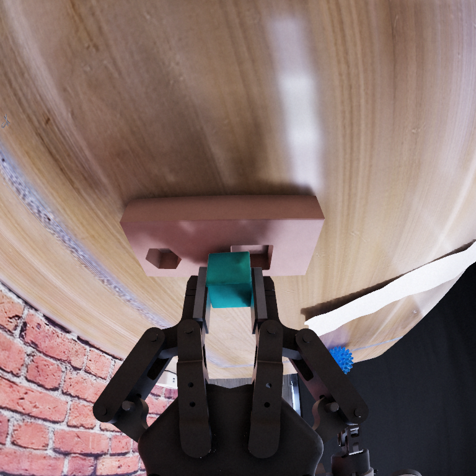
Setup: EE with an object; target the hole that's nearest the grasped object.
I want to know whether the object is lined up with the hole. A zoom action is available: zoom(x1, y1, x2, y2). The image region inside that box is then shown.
zoom(140, 160, 300, 320)
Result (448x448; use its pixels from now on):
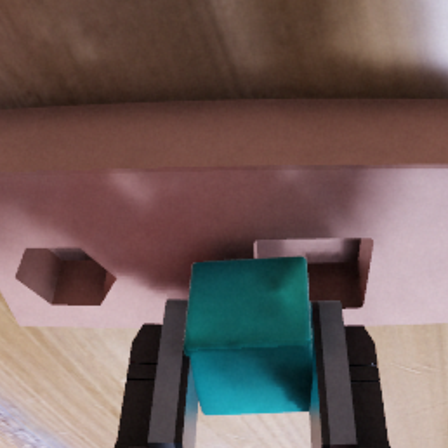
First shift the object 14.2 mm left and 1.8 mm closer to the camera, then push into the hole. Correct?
Not yet. That move goes the wrong way. Swing the object's tail end 6 degrees farther from the camera, pivoting on its leading end. Twist it 3 degrees clockwise, as seen from its tail end. Move the object 14.2 mm right and 1.8 mm closer to the camera. Then push it straight in.
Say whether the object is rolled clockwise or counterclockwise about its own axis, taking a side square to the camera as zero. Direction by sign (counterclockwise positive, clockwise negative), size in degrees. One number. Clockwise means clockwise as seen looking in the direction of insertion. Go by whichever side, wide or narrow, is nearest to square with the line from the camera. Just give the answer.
6
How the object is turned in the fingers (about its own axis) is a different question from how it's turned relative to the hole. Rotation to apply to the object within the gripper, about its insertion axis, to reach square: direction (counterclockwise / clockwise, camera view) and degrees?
clockwise, 5°
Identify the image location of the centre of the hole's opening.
[312, 276]
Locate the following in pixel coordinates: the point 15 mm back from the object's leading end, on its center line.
[253, 345]
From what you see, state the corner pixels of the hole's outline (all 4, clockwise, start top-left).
[253, 239], [374, 238], [363, 308], [257, 310]
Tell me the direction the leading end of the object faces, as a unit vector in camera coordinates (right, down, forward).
[-0.01, -0.66, 0.75]
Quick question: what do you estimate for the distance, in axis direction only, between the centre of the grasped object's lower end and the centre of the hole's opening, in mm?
4.0
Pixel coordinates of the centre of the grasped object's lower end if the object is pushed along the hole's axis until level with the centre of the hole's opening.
[254, 282]
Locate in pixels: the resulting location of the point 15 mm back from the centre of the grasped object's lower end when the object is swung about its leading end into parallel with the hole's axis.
[253, 349]
